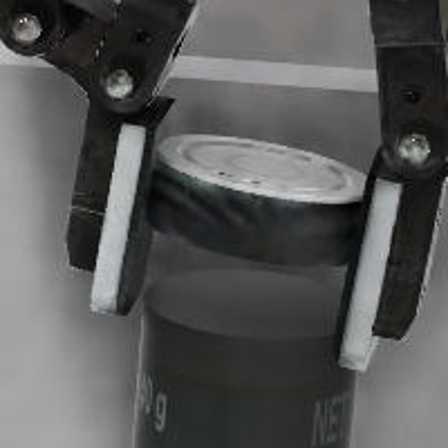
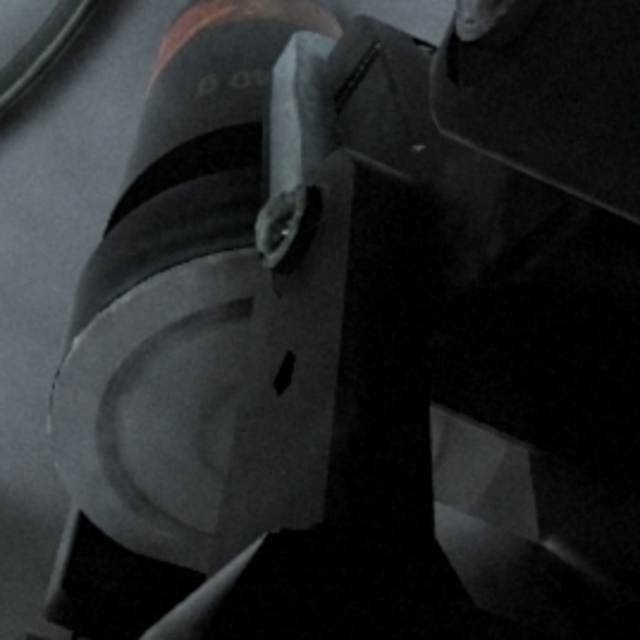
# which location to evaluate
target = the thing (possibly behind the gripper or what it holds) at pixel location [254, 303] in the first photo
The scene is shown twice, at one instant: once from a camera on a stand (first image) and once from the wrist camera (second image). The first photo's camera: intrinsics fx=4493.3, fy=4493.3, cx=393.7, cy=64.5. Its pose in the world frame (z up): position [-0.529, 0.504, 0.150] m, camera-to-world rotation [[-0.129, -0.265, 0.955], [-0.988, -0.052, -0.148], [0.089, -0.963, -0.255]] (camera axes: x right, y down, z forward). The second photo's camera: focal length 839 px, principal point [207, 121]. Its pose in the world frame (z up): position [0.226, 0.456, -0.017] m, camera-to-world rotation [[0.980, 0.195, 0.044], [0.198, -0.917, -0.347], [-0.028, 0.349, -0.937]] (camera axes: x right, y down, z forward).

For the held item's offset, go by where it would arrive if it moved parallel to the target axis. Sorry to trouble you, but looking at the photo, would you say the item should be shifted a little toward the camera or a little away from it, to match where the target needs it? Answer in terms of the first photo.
away
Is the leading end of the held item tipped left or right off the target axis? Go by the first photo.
left
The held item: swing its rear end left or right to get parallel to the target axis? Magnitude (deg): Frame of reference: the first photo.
5.9° left
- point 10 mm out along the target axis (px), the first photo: [258, 250]
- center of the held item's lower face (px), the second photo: [269, 337]
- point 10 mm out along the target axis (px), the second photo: [273, 333]
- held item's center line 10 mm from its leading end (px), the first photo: [262, 181]
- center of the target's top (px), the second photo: [269, 282]
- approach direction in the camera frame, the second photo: [0.03, -0.35, 0.94]
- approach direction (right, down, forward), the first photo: [-0.09, 0.96, 0.26]
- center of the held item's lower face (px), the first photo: [251, 234]
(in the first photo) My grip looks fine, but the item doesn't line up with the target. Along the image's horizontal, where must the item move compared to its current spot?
To the right of it.
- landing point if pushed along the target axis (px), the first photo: [245, 304]
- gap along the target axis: 13.3 mm
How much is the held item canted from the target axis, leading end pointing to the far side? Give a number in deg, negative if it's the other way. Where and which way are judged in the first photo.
-3.9
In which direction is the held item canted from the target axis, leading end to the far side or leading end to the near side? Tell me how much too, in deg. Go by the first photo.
3.9° to the near side
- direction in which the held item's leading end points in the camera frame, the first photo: [-0.19, 0.96, 0.19]
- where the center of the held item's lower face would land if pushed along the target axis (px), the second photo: [264, 269]
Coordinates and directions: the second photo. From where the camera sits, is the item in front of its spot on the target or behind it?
in front
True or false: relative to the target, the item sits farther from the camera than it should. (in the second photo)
False
